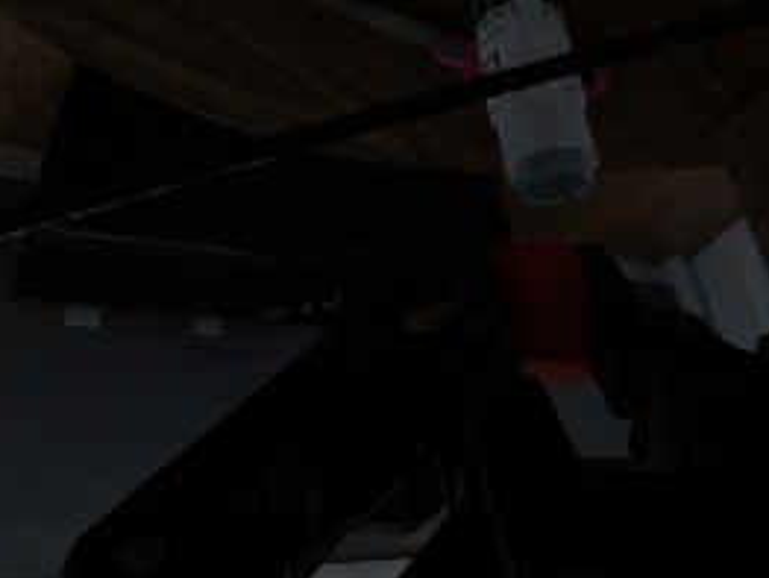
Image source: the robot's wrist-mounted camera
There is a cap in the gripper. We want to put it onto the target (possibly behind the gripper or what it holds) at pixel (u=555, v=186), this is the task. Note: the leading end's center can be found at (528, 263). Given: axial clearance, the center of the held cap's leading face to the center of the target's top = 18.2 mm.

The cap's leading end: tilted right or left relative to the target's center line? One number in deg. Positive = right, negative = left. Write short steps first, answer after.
Leading end at (528, 263)
20 mm back along its center line: (537, 346)
If it were straight, that would be at (543, 346)
The difference has a component of 6.4 px left
At about 4.47 px/mm, that's 6.4 / 4.47 = 1.4 mm
Its back end leans asin(1.4 / 20) = 4° that way, so its leading end points right
=> 4
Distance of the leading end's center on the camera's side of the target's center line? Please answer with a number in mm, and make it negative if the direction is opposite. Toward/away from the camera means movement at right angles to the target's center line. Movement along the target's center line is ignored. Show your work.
Leading end at (528, 263), target at (555, 186)
Gap along the axis ≈ 18.2 mm
Pushed straight on, it lands at (516, 198)
Its miss has a component of 4.1 px away from the camera
Scale that way ≈ 1.91 px/mm
Offset = 4.1 / 1.91 = 2.1 mm
=> -2.1
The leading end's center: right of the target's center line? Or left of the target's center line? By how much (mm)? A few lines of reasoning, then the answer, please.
Leading end at (528, 263), target at (555, 186)
Gap along the axis ≈ 18.2 mm
Pushed straight on, it lands at (516, 198)
Its miss has a component of 41.1 px left
Scale that way ≈ 3.95 px/mm
Offset = 41.1 / 3.95 = 10.4 mm
=> Left, 10.4 mm
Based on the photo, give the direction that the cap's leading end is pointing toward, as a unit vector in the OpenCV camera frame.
[0.00, -0.81, 0.59]
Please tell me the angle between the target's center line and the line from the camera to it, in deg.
61 degrees
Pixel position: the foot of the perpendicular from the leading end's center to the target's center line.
(570, 252)
